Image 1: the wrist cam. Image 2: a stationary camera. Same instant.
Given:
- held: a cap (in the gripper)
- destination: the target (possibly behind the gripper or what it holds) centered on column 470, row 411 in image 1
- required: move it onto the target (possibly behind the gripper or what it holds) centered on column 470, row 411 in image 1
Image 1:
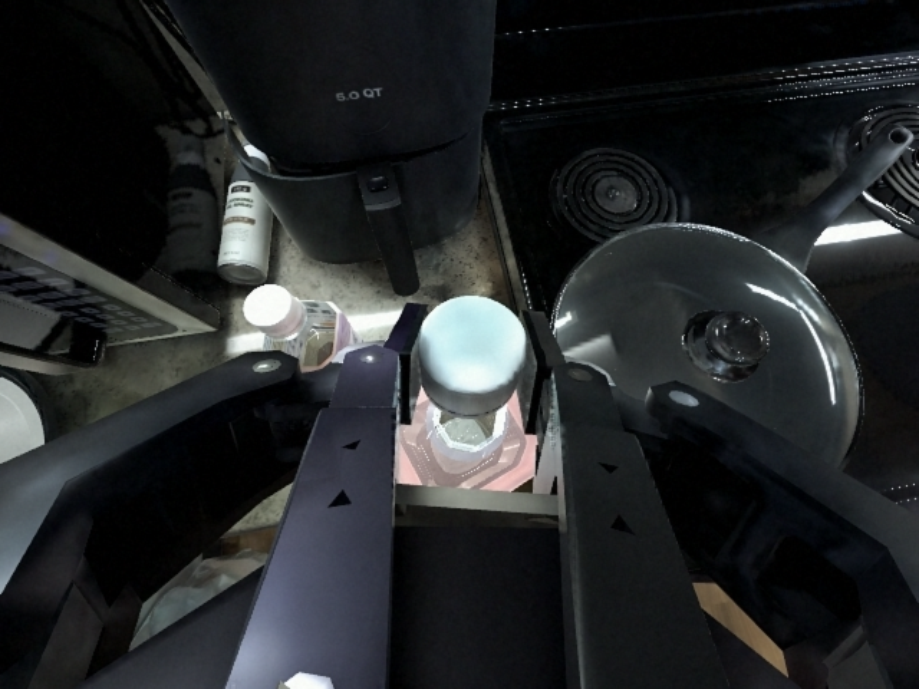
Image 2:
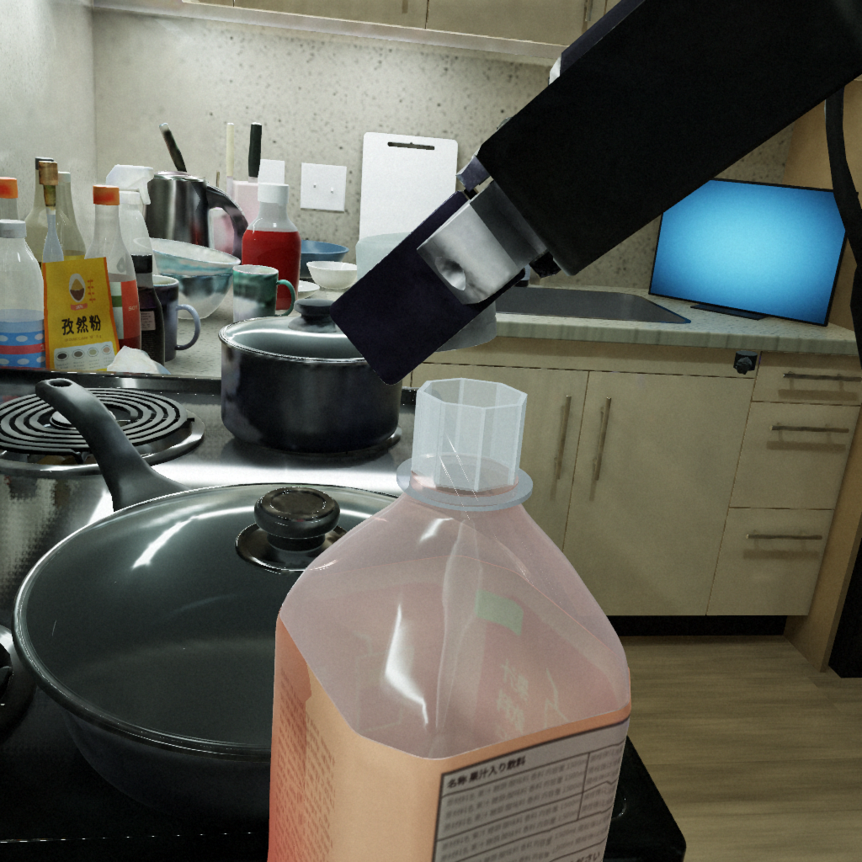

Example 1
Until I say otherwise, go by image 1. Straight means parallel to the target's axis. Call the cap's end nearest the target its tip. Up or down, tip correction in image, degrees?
Up 7°

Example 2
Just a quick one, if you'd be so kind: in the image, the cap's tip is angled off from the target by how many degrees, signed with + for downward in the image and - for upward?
+7°

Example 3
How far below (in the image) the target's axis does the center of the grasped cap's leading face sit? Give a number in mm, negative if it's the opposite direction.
-11.3

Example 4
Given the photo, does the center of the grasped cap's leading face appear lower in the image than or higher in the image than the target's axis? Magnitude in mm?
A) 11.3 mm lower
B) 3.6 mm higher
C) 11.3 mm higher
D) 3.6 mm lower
C

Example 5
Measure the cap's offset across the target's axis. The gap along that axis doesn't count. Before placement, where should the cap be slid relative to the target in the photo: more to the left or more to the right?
It should be slid more to the right.

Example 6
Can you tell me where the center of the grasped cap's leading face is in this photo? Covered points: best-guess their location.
[469, 372]

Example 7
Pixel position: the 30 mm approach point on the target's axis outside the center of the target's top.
[475, 397]

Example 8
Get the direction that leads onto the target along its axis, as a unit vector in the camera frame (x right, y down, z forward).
[-0.02, 0.30, 0.95]

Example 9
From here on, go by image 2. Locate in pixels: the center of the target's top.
[472, 391]

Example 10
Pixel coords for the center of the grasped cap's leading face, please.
[428, 339]

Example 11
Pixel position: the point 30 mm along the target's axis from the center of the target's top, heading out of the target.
[485, 263]

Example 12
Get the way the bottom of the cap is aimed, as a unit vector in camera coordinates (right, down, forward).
[0.04, 0.95, 0.31]

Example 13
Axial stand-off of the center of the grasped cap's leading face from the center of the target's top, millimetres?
11.9 mm

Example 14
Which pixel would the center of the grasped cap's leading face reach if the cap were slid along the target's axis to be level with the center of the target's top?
[424, 388]

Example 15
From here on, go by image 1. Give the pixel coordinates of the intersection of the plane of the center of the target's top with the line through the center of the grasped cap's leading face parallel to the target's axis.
[467, 379]
